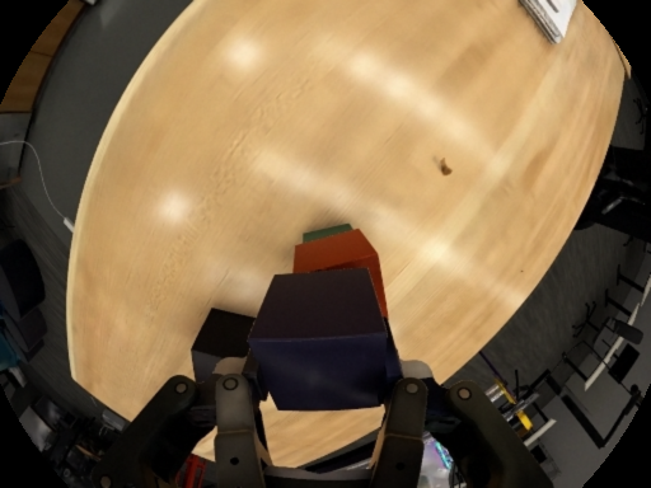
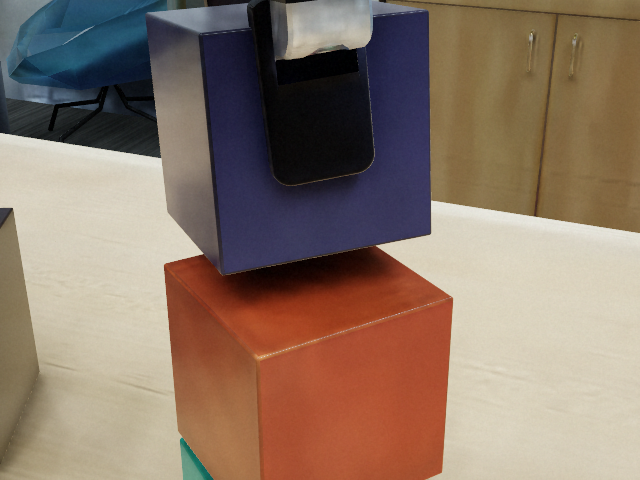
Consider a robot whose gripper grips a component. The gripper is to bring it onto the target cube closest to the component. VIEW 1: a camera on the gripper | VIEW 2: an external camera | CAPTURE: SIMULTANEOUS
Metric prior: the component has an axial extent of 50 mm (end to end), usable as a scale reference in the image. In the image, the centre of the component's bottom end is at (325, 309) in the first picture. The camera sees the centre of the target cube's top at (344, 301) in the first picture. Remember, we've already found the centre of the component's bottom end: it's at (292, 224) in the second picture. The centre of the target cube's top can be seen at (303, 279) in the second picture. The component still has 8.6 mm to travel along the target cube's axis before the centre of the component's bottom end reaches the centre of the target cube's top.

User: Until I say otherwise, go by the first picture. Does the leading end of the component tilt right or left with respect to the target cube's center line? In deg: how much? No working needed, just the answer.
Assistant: 6 deg right
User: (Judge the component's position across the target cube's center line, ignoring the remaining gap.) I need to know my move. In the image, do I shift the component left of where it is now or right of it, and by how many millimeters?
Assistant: Right of it, 12.1 mm
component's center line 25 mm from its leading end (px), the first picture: (324, 340)
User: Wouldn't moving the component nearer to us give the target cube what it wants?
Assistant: No
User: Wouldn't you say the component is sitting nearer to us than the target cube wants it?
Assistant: Yes
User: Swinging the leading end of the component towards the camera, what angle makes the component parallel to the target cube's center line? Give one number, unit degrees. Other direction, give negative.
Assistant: 0
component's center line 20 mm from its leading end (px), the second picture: (286, 143)
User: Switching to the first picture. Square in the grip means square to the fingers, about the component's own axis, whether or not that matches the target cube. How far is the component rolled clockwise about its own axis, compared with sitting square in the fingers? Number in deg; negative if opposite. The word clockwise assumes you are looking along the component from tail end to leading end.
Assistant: -6
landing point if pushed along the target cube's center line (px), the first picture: (323, 301)
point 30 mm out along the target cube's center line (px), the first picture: (354, 333)
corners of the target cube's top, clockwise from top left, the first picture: (291, 276), (378, 252), (389, 320), (315, 340)
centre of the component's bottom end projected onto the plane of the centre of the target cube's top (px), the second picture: (292, 256)
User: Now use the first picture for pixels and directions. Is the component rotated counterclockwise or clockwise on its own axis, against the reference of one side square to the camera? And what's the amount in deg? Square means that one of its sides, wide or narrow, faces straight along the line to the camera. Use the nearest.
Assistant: 8 deg counterclockwise
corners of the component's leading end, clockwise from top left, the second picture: (167, 213), (346, 183), (432, 235), (221, 277)
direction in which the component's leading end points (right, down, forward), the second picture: [0.05, 0.94, 0.34]
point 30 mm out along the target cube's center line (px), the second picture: (302, 157)
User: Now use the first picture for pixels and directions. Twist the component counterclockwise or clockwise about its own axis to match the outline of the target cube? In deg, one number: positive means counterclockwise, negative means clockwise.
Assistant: 8
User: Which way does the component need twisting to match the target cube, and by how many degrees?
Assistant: Counterclockwise, 8°
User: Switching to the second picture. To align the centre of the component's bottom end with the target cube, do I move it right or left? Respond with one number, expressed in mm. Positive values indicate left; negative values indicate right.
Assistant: -2.5
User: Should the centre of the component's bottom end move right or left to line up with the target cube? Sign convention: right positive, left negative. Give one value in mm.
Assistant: 2.5
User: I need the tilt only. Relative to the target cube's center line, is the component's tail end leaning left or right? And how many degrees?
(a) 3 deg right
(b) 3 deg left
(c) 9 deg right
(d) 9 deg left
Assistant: b
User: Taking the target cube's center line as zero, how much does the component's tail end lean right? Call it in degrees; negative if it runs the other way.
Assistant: -3
